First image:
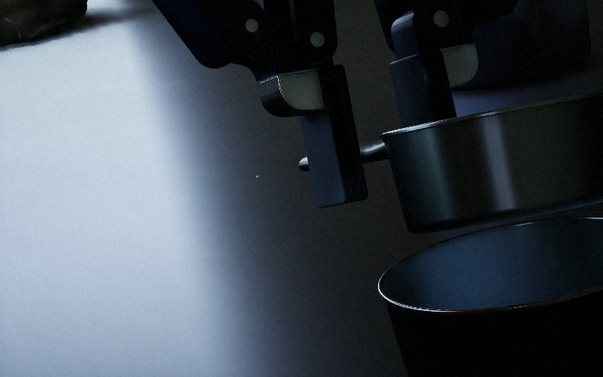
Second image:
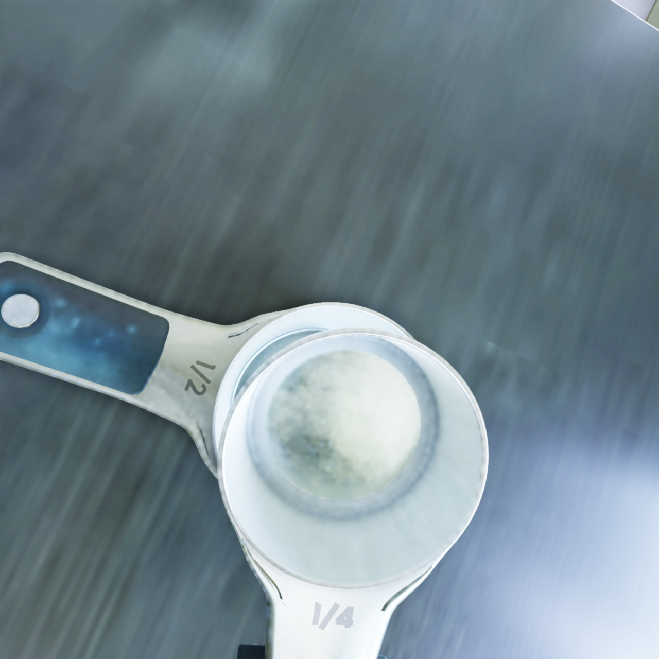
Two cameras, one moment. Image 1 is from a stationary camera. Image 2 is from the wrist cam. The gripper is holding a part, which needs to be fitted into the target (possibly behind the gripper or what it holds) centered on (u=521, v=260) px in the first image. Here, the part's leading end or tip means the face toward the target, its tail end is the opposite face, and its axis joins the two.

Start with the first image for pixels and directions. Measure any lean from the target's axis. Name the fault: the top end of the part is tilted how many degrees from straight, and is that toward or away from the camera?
14 degrees away from the camera
